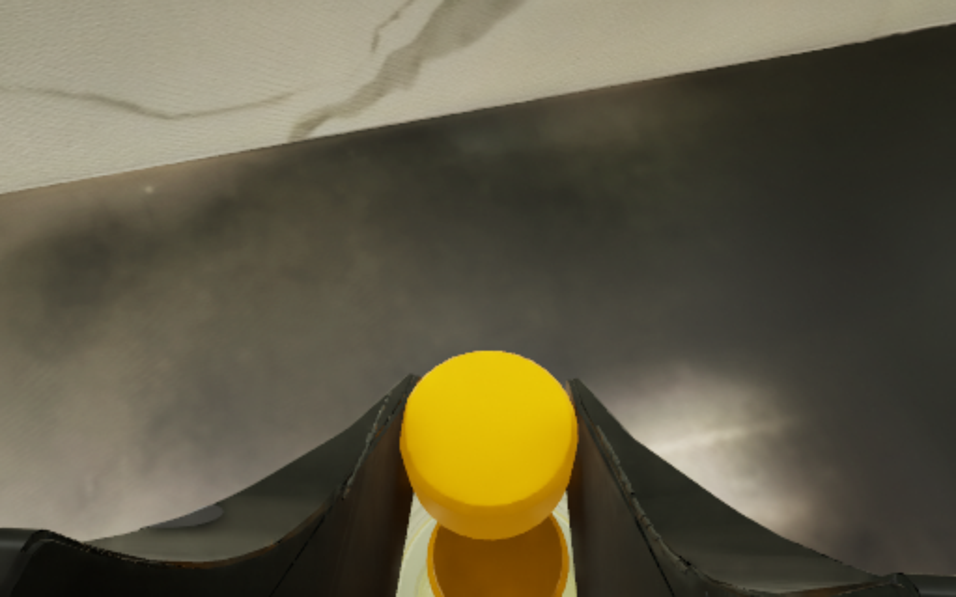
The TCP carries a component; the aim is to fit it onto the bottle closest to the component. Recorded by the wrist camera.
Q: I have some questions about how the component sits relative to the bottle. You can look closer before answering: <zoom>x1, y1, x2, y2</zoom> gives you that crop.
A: <zoom>310, 187, 720, 597</zoom>
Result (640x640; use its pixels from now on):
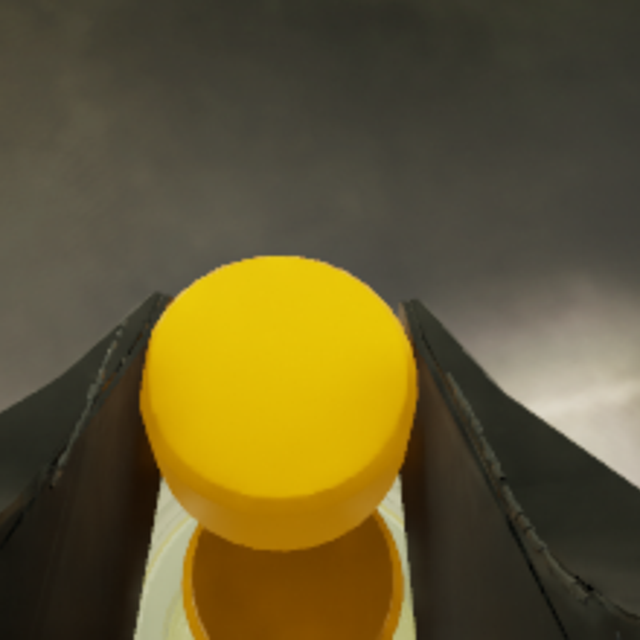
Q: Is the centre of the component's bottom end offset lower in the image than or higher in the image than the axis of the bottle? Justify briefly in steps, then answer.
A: Leading end at [279, 420], bottle at [292, 572]
Gap along the axis ≈ 14.3 mm
Pushed straight on, it lands at [280, 447]
Its miss has a component of 124.8 px up in the image
Scale that way ≈ 7.55 px/mm
Offset = 124.8 / 7.55 = 16.5 mm
Answer: Higher
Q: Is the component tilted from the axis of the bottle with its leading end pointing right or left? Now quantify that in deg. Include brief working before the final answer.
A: Leading end at [279, 420]
10 mm back along its center line: [278, 389]
If it were straight, that would be at [279, 398]
The difference has a component of 0.8 px left
At about 8.31 px/mm, that's 0.8 / 8.31 = 0.1 mm
Its top leans asin(0.1 / 10) = 1° that way, so its leading end points right
Answer: Right, 1 degree
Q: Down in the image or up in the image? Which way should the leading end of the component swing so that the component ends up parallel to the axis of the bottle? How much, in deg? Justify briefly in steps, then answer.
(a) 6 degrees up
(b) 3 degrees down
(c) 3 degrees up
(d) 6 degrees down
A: Leading end at [279, 420]
10 mm back along its center line: [278, 389]
If it were straight, that would be at [279, 398]
The difference has a component of 9.2 px up in the image
At about 8.15 px/mm, that's 9.2 / 8.15 = 1.1 mm
Its top leans asin(1.1 / 10) = 6° that way, so its leading end points down in the image
Answer: a
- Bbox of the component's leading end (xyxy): [152, 307, 406, 552]
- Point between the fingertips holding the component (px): [283, 287]
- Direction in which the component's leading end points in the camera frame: [0.03, 0.58, 0.82]
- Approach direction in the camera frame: [0.02, 0.48, 0.88]
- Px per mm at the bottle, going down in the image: 8.0
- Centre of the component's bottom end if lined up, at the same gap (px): [293, 556]
